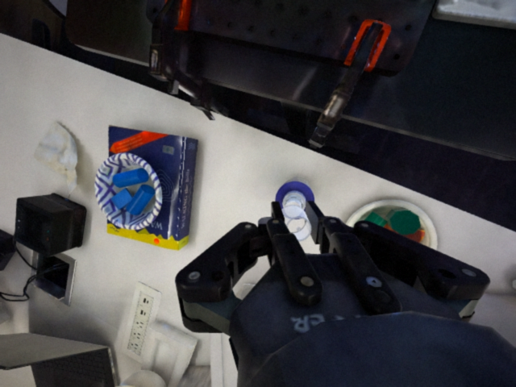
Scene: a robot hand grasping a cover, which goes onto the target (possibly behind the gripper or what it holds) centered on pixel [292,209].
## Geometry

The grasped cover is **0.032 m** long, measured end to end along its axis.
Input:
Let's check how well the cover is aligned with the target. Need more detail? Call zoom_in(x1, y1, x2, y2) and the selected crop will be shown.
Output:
zoom_in(250, 170, 350, 270)
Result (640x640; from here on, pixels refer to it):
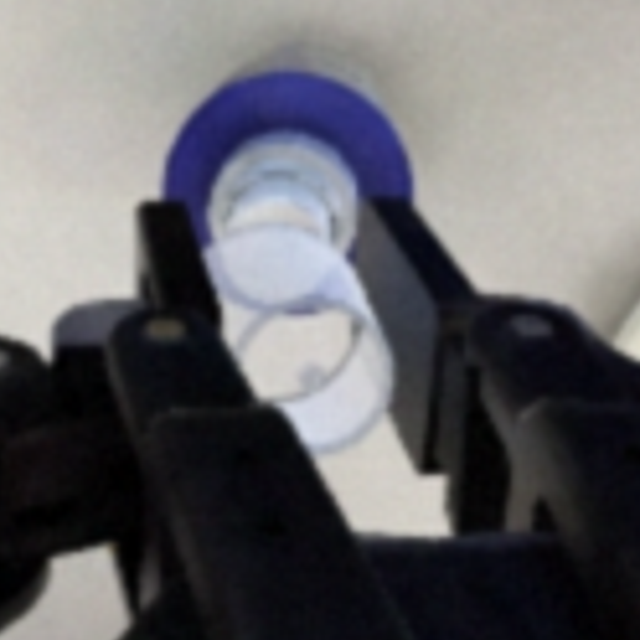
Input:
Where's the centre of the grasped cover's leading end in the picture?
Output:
(269, 313)
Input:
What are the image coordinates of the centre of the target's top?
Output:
(275, 251)
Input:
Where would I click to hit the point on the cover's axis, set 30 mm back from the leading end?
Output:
(309, 374)
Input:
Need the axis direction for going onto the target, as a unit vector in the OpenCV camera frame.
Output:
[0.22, -0.14, 0.97]
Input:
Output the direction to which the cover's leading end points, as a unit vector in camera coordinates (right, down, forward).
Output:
[0.02, -0.10, 0.99]
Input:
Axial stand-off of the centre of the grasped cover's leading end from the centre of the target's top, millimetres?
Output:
Unclear when looking along the axis: roughly 23 to 44 mm. A look from the side would help.
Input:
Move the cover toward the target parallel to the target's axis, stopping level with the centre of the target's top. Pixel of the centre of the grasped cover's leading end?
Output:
(277, 268)
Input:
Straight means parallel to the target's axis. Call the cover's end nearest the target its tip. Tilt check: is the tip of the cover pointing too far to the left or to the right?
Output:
left
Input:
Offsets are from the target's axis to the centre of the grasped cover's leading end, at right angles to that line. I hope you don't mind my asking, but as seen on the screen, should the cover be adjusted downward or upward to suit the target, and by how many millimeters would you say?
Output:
Upward, 3 mm
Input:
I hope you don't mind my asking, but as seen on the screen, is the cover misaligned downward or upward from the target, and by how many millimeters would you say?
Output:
Downward, 3 mm
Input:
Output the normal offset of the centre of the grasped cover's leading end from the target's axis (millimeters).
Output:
3 mm
